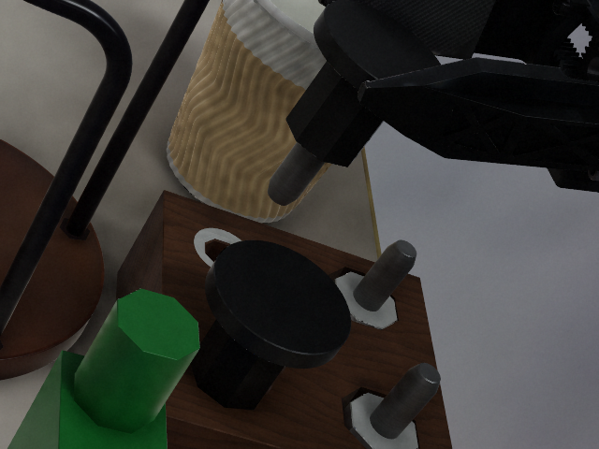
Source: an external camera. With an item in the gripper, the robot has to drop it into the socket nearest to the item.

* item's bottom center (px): (277, 197)
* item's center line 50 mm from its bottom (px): (371, 70)
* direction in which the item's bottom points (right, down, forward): [-0.52, 0.68, 0.51]
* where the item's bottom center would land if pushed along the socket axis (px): (237, 261)
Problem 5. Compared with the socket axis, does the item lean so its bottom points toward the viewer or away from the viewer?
toward
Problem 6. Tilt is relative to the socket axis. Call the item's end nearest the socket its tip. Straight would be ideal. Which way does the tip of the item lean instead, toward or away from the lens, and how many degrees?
Toward the lens, 3°
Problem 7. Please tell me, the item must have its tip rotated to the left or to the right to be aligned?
To the right.
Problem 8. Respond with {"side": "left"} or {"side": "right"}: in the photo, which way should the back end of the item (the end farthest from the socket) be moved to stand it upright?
{"side": "left"}
